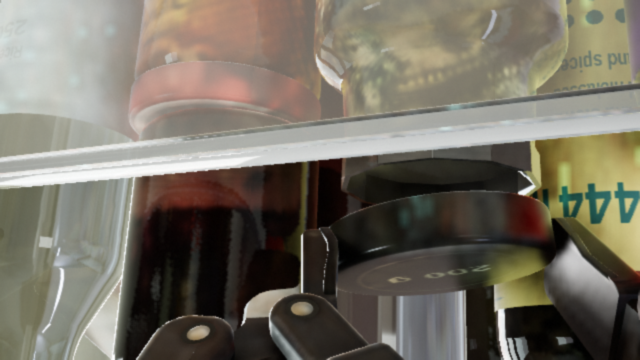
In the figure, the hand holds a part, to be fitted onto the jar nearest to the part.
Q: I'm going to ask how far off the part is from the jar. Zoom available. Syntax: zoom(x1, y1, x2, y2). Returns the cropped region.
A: zoom(310, 30, 640, 360)
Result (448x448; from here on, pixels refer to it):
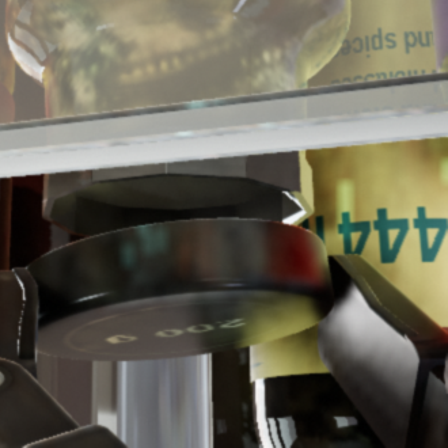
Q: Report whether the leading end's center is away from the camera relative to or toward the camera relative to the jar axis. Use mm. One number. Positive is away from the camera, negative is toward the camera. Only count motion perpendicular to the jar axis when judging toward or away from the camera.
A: 0.1
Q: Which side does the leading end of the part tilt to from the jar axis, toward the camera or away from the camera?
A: Away
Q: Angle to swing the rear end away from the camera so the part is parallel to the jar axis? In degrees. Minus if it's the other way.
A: 4
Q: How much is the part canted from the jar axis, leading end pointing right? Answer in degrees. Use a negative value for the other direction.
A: -8
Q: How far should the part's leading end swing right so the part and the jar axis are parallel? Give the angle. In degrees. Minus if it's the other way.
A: 8
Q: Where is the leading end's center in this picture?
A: (166, 270)
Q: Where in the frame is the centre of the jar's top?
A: (173, 216)
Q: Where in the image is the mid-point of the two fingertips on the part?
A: (167, 303)
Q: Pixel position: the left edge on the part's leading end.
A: (17, 287)
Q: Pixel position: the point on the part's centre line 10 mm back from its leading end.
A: (173, 321)
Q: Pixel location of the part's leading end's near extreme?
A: (164, 220)
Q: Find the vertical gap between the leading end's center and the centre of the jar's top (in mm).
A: 10.9 mm
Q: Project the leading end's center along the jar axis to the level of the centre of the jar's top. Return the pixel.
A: (167, 216)
